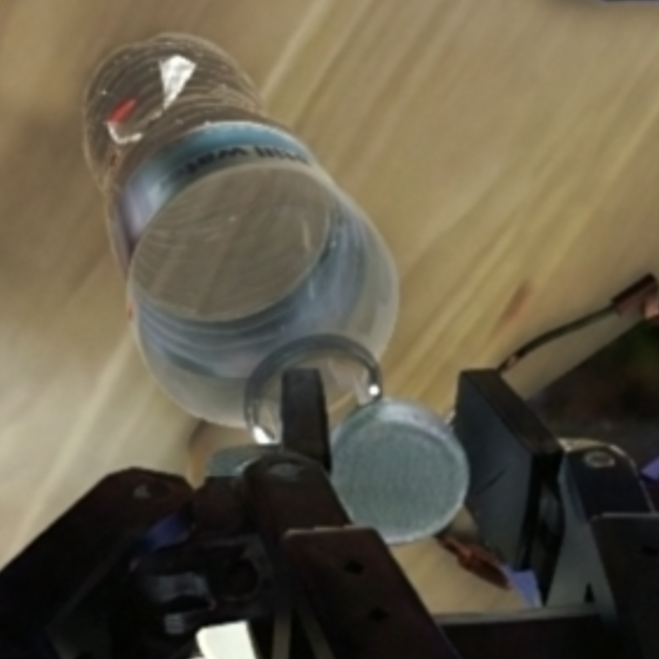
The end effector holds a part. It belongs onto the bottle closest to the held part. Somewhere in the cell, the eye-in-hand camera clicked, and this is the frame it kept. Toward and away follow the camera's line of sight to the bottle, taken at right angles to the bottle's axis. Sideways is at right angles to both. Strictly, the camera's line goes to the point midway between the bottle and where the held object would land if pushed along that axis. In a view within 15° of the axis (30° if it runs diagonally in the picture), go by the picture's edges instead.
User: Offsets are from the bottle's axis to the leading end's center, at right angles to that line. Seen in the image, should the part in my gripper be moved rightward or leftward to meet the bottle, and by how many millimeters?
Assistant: Leftward, 8 mm
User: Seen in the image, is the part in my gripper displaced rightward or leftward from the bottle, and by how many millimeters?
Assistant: Rightward, 8 mm
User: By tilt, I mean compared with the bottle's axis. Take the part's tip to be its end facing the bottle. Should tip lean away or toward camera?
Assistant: toward
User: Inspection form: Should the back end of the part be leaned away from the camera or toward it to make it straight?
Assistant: The back end should be leaned 18° away from the camera.
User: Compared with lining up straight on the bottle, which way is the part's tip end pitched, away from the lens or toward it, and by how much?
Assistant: Away from the lens, 18°
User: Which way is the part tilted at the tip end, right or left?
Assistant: Right
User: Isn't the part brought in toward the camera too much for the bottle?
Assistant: No
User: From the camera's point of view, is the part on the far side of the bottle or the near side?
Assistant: The far side
